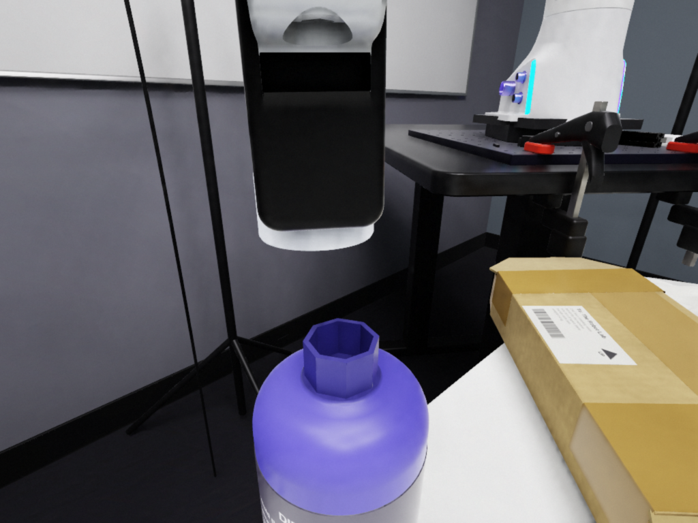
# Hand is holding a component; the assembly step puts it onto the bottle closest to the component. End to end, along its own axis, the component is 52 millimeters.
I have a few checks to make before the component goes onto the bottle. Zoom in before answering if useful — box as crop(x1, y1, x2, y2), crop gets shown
crop(190, 180, 420, 410)
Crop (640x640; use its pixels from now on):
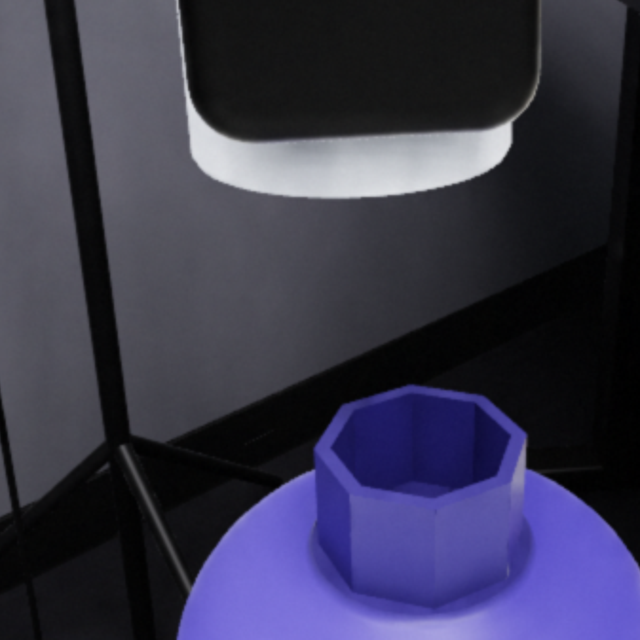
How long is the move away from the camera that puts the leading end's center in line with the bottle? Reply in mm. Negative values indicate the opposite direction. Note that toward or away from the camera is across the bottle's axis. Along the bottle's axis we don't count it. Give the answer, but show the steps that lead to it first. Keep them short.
Leading end at [353, 148], bottle at [423, 441]
Gap along the axis ≈ 29.6 mm
Pushed straight on, it lands at [360, 457]
Its miss has a component of 14.9 px towards the camera
Scale that way ≈ 6.4 px/mm
Offset = 14.9 / 6.4 = 2.3 mm
=> +2.3
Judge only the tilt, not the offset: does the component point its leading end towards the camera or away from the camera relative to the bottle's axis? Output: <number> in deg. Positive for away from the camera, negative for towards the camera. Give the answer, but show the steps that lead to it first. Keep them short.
If it were straight, the component would be seen about 71° from end-on
It's seen about 74° from end-on
Its rear end leans 74 - 71 = 3° away from the camera, so its leading end points towards the camera
=> -3
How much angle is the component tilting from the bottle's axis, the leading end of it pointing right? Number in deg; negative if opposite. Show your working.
Leading end at [353, 148]
10 mm back along its center line: [348, 22]
If it were straight, that would be at [350, 23]
The difference has a component of 2.3 px left
At about 13.2 px/mm, that's 2.3 / 13.2 = 0.2 mm
Its rear end leans asin(0.2 / 10) = 1° that way, so its leading end points right
=> +1
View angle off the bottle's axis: 55°
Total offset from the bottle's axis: 6.2 mm
